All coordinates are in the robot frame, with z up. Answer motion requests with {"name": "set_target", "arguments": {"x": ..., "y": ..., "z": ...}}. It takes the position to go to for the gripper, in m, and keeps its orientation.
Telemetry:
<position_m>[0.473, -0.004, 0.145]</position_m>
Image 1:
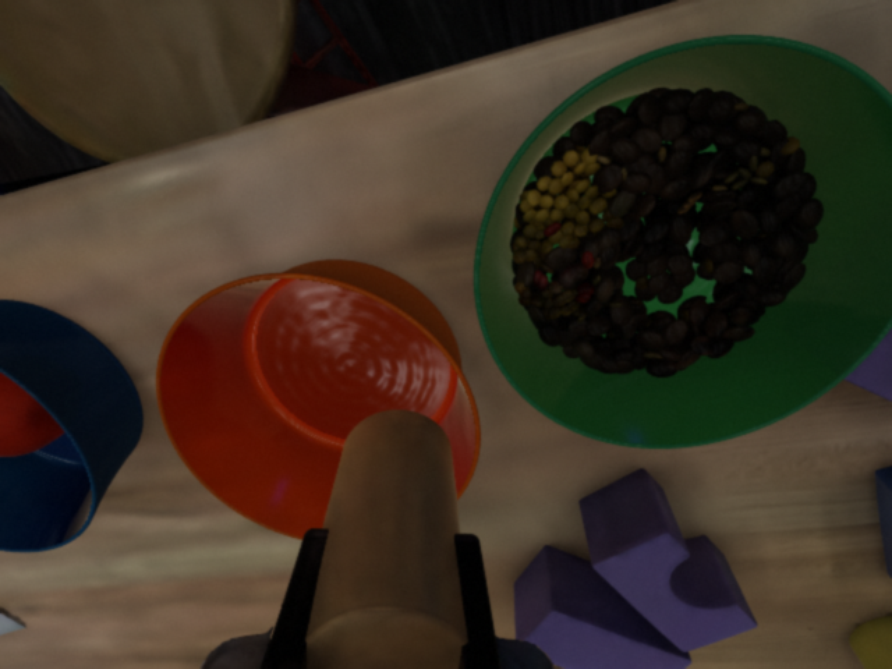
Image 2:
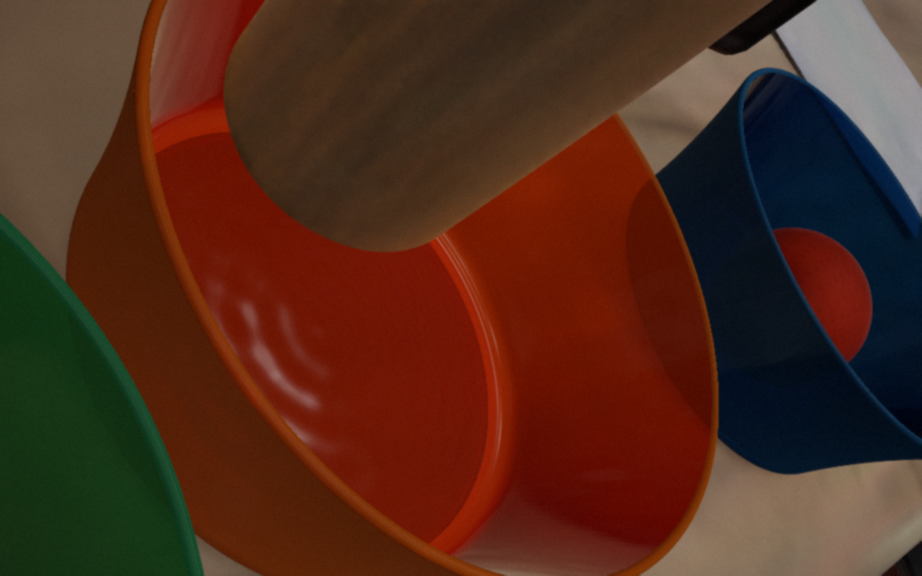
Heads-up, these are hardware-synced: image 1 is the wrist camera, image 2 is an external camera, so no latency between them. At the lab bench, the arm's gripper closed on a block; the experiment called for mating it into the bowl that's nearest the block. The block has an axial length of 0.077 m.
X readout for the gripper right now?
0.473
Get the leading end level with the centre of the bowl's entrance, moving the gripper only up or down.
{"name": "set_target", "arguments": {"x": 0.473, "y": -0.004, "z": 0.138}}
